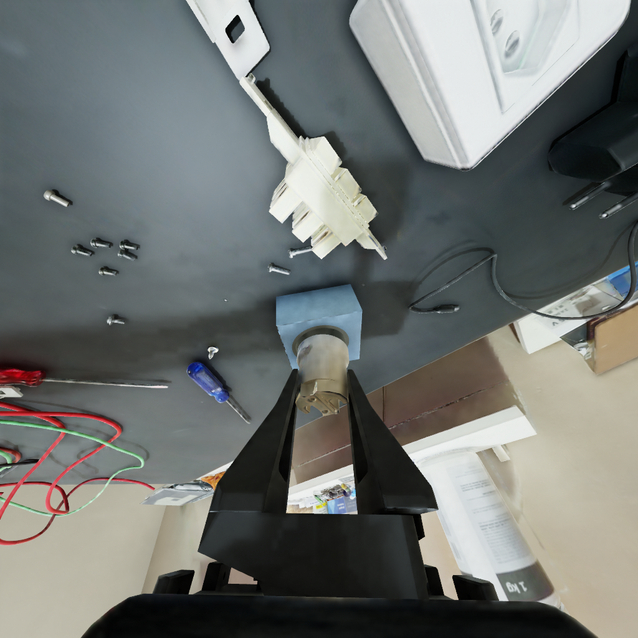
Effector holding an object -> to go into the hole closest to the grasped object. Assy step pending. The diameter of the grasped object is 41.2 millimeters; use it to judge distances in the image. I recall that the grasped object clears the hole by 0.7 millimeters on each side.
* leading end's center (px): (322, 351)
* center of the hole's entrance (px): (320, 345)
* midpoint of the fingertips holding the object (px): (322, 373)
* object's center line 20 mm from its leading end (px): (322, 372)
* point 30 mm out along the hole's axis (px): (327, 377)
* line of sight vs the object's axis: 50°
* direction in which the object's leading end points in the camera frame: [0.02, -0.65, 0.76]
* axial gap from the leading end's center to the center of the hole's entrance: 6.6 mm
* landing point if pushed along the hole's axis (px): (321, 345)

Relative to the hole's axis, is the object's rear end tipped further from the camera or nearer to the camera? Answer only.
nearer

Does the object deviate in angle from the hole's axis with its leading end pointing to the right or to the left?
right

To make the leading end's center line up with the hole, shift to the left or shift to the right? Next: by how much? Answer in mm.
0.6 mm left
